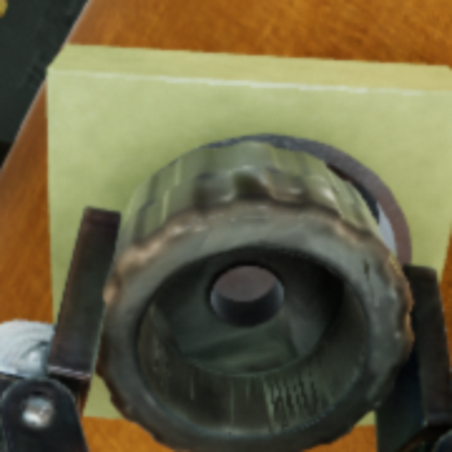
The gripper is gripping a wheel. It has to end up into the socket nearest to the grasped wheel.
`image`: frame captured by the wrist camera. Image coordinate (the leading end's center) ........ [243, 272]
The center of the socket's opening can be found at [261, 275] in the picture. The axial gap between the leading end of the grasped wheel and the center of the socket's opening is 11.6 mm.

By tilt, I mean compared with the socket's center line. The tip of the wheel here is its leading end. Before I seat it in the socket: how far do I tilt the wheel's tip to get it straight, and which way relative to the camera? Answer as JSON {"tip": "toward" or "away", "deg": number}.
{"tip": "toward", "deg": 4}
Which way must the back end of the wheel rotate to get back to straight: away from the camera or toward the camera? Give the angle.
Away from the camera, 4°
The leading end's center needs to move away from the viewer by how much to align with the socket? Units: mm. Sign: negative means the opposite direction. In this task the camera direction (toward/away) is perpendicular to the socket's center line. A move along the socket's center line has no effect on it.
+8.8
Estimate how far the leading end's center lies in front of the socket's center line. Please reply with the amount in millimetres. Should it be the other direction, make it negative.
+8.8
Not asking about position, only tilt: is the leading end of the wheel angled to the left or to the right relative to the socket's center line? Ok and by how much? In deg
left, 1°
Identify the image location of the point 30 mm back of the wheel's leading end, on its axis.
[254, 349]
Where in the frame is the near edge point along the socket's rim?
[249, 151]
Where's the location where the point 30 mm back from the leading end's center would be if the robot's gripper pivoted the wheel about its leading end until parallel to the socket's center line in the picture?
[250, 358]
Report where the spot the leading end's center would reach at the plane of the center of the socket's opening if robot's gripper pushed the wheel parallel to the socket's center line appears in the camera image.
[241, 245]
